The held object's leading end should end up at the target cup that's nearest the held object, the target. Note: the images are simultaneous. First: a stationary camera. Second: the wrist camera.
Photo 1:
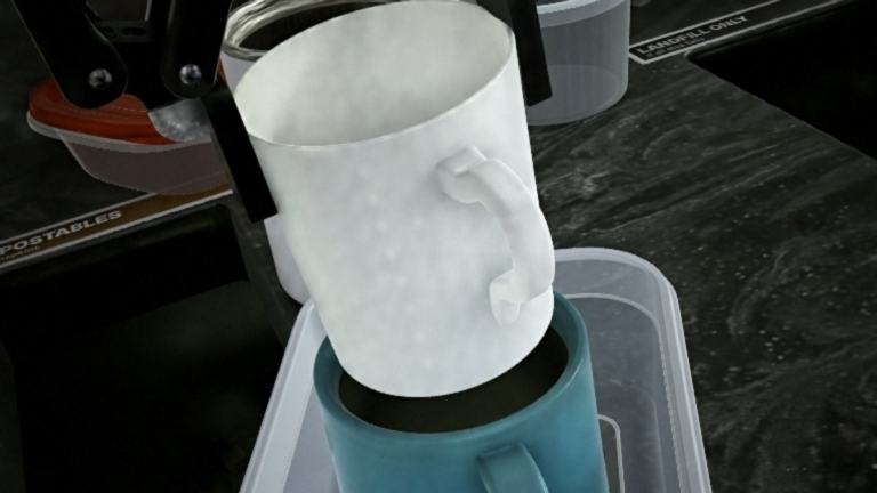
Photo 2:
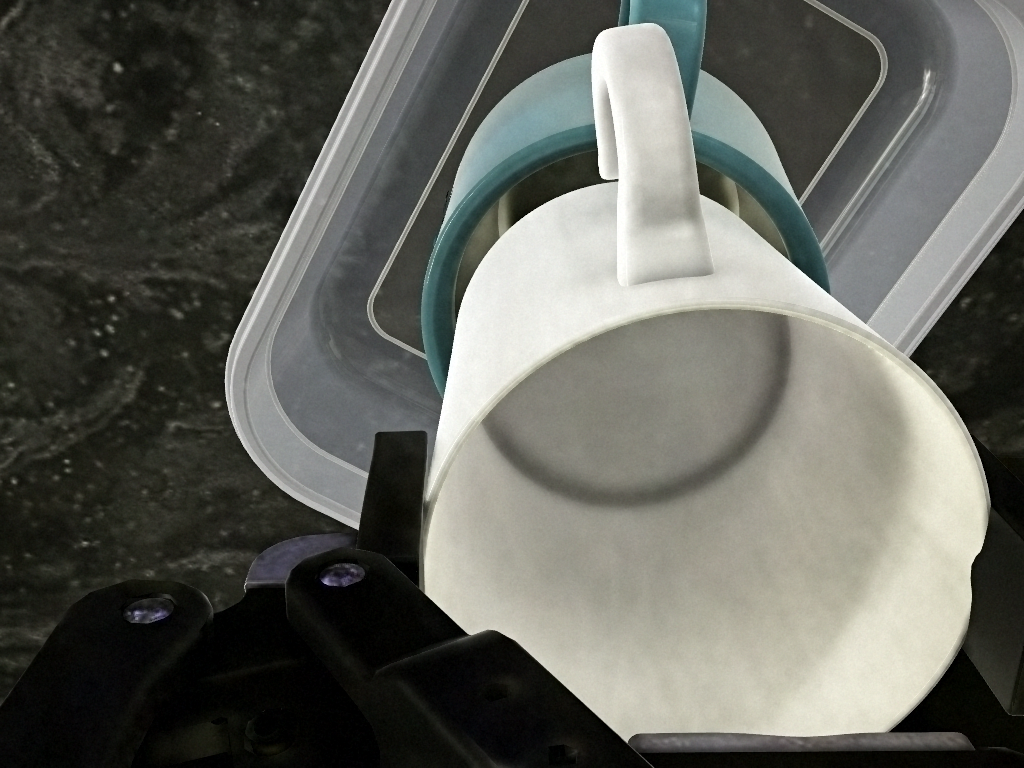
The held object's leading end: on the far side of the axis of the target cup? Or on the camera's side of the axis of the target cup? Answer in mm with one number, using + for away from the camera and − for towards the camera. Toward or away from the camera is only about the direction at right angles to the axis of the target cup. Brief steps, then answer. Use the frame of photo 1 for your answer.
Photo 1: leading end at (442, 317), target cup at (448, 346)
Photo 2: leading end at (624, 349), target cup at (623, 327)
Let g be the gap along the axis, d the offset away from photo 1's camera, and s the offset to the right in photo 1
s ≈ -0.1 mm
In photo 1 it looks 8.5 mm out along the axis: 0.8 g + 0.6 d = 8.5
In photo 2 it looks 4.1 mm out along the axis: 0.37 g + 0.86 d - 0.36 s = 4.1
Solving: g = 10.5 mm, d = 0.2 mm
Final answer: 0.2
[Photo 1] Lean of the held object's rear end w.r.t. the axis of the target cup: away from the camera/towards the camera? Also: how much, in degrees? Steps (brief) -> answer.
Leading end at (442, 317)
50 mm back along its center line: (401, 176)
If it were straight, that would be at (414, 165)
The difference has a component of 6.6 px towards the camera
At about 1.72 px/mm, that's 6.6 / 1.72 = 3.8 mm
Its rear end leans asin(3.8 / 50) = 4° that way, so its leading end points away from the camera
Final answer: towards, 4 deg
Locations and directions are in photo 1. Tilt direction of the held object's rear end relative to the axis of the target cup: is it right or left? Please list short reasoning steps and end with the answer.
Leading end at (442, 317)
50 mm back along its center line: (401, 176)
If it were straight, that would be at (414, 165)
The difference has a component of 14.5 px left
At about 3.77 px/mm, that's 14.5 / 3.77 = 3.8 mm
Its rear end leans asin(3.8 / 50) = 4° that way, so its leading end points right
Final answer: left
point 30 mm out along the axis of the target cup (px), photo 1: (432, 261)
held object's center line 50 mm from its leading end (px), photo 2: (664, 462)
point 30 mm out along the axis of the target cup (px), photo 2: (627, 391)
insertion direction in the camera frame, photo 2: [0.07, -0.41, 0.91]
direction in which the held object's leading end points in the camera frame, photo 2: [-0.03, -0.37, 0.93]
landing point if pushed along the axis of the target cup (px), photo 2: (623, 328)
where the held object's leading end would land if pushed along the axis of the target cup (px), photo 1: (448, 345)
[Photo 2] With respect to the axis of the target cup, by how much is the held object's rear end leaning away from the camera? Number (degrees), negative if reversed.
-2
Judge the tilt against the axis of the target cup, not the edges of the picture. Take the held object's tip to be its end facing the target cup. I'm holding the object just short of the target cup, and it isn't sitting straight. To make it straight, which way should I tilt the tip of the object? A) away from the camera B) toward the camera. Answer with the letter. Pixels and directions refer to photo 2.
B
